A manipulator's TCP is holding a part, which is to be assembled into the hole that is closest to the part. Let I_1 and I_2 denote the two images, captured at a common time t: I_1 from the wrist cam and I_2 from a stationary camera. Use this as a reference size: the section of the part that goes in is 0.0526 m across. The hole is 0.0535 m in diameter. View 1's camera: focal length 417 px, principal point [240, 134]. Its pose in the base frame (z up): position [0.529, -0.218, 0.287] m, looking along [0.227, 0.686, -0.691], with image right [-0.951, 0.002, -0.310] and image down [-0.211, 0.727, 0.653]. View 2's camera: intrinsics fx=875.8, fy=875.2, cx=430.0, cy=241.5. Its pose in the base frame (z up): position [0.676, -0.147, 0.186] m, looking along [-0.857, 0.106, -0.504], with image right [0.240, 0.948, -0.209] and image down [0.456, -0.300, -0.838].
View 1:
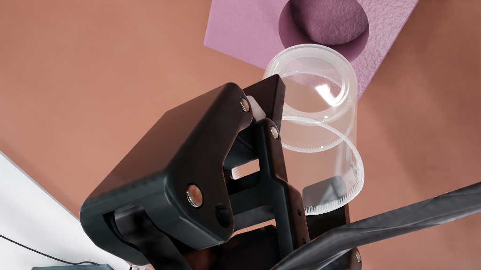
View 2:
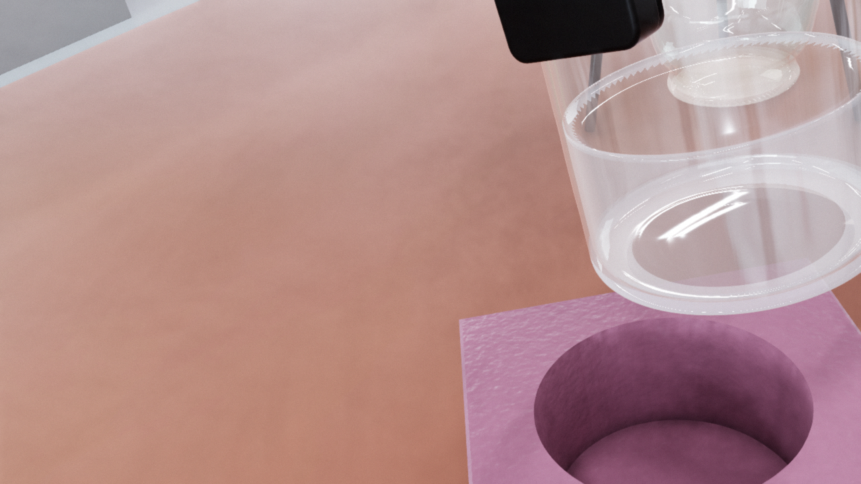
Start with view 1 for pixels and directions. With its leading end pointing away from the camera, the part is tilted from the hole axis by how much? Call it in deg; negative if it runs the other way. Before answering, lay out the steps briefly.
If it were straight, the part would be seen about 36° from end-on
It's seen about 32° from end-on
Its back end leans 36 - 32 = 4° closer to the camera, so its leading end points farther from the camera
Final answer: +4

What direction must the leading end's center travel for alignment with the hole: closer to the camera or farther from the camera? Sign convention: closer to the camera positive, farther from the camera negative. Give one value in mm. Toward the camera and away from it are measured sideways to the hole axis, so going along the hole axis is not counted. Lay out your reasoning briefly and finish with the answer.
View 1: leading end at [309, 84], hole at [322, 31]
View 2: leading end at [735, 239], hole at [667, 399]
Let g be the gap along the axis, d the offset away from view 1's camera, and s the offset to the right in view 1
s ≈ 3.3 mm
In view 1 it looks 29.7 mm out along the axis: 0.49 g + 0.87 d - 0.01 s = 29.7
In view 2 it looks 28.3 mm out along the axis: 0.74 g + 0.16 d + 0.66 s = 28.3
Solving: g = 31.8 mm, d = 16.3 mm
Final answer: +16.3

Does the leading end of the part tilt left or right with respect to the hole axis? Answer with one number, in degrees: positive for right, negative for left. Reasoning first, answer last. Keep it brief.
Leading end at [309, 84]
50 mm back along its center line: [299, 139]
If it were straight, that would be at [289, 143]
The difference has a component of 8.5 px right
At about 2.1 px/mm, that's 8.5 / 2.1 = 4.0 mm
Its back end leans asin(4.0 / 50) = 5° that way, so its leading end points left
Final answer: -5

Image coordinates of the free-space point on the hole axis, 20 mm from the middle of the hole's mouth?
[316, 48]

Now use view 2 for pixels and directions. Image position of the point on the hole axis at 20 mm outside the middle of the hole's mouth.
[659, 320]

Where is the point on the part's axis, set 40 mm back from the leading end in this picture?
[700, 30]

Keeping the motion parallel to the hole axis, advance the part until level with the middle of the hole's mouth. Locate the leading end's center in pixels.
[740, 372]

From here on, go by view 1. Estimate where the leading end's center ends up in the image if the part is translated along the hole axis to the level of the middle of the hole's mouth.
[319, 54]
